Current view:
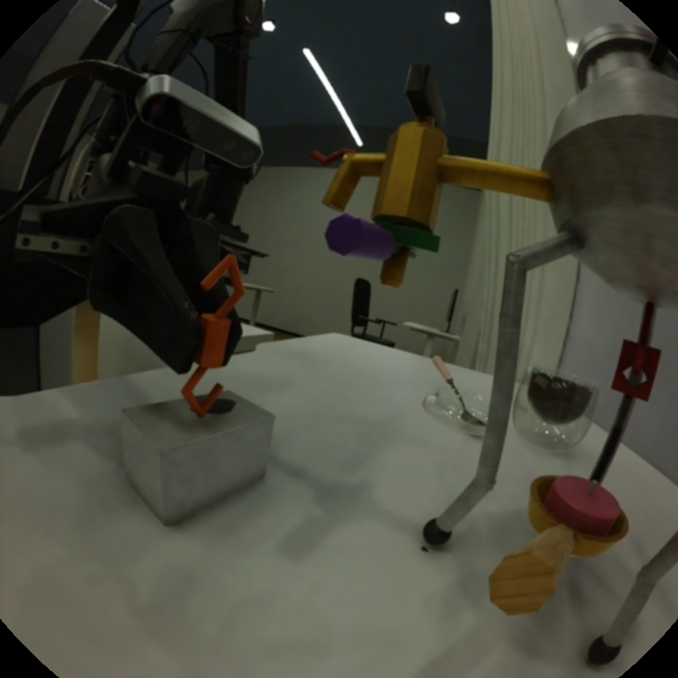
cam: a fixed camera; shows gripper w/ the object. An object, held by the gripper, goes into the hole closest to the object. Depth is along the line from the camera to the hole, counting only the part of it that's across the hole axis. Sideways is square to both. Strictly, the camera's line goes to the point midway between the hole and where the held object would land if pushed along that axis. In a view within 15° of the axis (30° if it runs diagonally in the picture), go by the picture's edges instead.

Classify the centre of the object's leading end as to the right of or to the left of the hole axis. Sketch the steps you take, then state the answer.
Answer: Lower end at [200, 416], hole at [214, 405]
Gap along the axis ≈ 2.4 mm
Pushed straight in, it lands at [199, 421]
Its miss has a component of 12.7 px to the left
Scale that way ≈ 2.23 px/mm
Offset = 12.7 / 2.23 = 5.7 mm
=> Left

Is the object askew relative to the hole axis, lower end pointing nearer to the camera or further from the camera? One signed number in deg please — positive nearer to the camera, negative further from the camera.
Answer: -3

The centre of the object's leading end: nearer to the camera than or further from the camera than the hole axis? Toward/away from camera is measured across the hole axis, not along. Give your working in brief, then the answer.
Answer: Lower end at [200, 416], hole at [214, 405]
Gap along the axis ≈ 2.4 mm
Pushed straight in, it lands at [199, 421]
Its miss has a component of 17.7 px nearer to the camera
Scale that way ≈ 0.99 px/mm
Offset = 17.7 / 0.99 = 17.9 mm
=> Nearer

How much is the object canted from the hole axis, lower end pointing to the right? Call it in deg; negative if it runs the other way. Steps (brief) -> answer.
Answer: Lower end at [200, 416]
50 mm back along its center line: [221, 295]
If it were straight, that would be at [217, 293]
The difference has a component of 4.8 px to the right
At about 2.66 px/mm, that's 4.8 / 2.66 = 1.8 mm
Its back end leans asin(1.8 / 50) = 2° that way, so its lower end points to the left
=> -2
